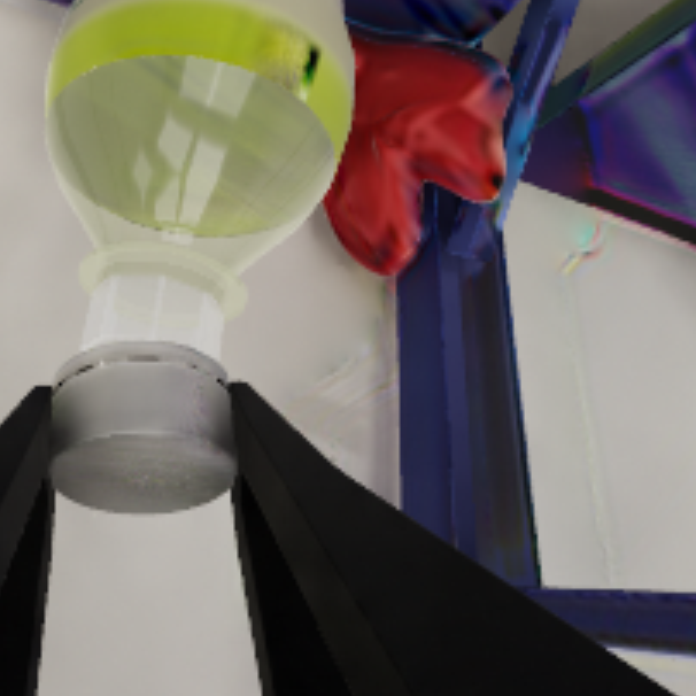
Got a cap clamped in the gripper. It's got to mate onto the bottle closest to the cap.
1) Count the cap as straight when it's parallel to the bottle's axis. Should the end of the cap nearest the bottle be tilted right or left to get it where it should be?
right
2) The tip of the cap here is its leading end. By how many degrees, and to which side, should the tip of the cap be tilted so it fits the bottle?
9° to the right
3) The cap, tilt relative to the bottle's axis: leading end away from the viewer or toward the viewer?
Away
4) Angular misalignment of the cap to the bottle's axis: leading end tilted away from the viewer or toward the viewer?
Away
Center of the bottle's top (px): (148, 361)
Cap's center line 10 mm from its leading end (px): (142, 445)
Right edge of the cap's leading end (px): (229, 394)
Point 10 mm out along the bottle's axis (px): (139, 417)
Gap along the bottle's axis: 5 mm
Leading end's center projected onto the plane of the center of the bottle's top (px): (146, 361)
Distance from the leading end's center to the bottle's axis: 0 mm
